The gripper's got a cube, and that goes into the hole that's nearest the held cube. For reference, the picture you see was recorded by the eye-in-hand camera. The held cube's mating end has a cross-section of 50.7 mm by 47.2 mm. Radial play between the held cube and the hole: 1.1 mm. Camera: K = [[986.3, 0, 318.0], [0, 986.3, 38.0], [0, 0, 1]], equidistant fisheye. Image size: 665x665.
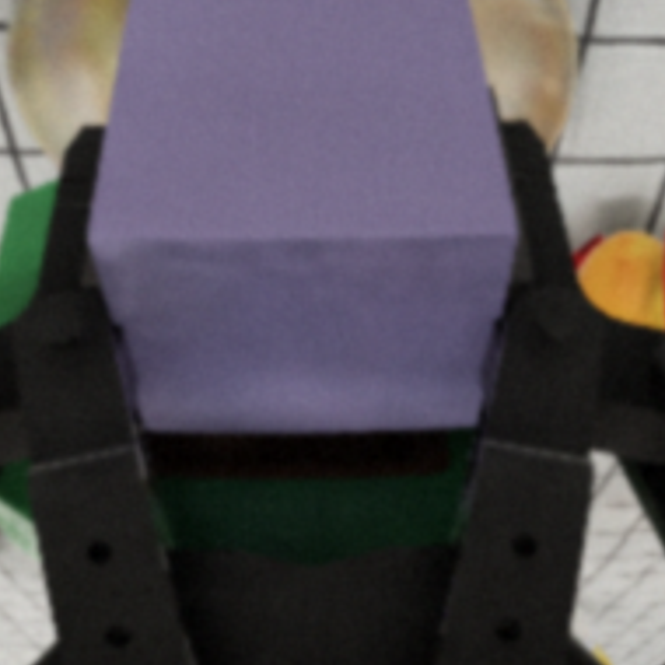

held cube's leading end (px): (309, 308)
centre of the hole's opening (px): (261, 327)
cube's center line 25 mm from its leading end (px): (308, 212)
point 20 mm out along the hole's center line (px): (255, 258)
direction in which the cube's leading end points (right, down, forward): [-0.01, 0.76, 0.65]
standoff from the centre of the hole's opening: 2.6 mm
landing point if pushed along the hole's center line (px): (309, 316)
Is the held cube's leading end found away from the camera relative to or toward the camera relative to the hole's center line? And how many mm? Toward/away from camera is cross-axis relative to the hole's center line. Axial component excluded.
away, 1.8 mm
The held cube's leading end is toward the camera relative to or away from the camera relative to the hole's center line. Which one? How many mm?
away, 1.8 mm
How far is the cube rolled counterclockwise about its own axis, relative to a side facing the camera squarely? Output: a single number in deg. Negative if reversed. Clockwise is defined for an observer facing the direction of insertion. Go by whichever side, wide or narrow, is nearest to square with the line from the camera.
+1
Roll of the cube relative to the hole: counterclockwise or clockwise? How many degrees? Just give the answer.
0°
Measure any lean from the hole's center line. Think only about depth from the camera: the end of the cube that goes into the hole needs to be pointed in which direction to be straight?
Away from the camera
